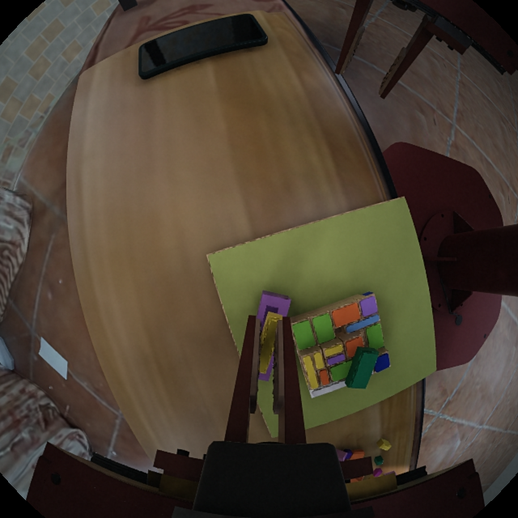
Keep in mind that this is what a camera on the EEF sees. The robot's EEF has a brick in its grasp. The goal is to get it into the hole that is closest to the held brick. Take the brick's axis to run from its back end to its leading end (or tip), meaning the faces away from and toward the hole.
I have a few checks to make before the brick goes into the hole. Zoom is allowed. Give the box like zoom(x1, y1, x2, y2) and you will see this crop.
zoom(210, 260, 330, 380)
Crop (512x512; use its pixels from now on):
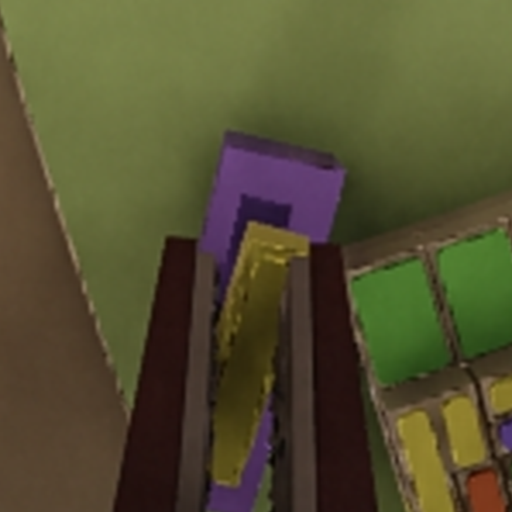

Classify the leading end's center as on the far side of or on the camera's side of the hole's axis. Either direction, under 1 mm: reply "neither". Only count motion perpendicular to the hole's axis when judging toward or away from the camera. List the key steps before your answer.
Leading end at (243, 343), hole at (244, 291)
Gap along the axis ≈ 42.9 mm
Pushed straight in, it lands at (239, 261)
Its miss has a component of 29.7 px towards the camera
Scale that way ≈ 5.59 px/mm
Offset = 29.7 / 5.59 = 5.3 mm
Answer: camera's side

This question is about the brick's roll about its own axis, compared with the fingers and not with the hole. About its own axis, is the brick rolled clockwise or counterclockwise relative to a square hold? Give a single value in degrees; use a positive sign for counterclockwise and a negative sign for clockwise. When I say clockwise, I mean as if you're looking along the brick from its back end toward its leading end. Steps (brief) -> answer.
Across its leading end, its midline runs from (214, 335) to (272, 350)
Square in the fingers, that would run from (213, 341) to (273, 344)
So it's rolled about 13° clockwise
Answer: -13
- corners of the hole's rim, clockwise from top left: (242, 194), (292, 206), (246, 382), (197, 371)
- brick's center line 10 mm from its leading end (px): (244, 371)
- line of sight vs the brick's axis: 20°
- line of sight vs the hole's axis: 16°
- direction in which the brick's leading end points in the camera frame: [0.02, 0.00, 1.00]
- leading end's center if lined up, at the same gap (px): (249, 380)
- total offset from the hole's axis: 5.3 mm
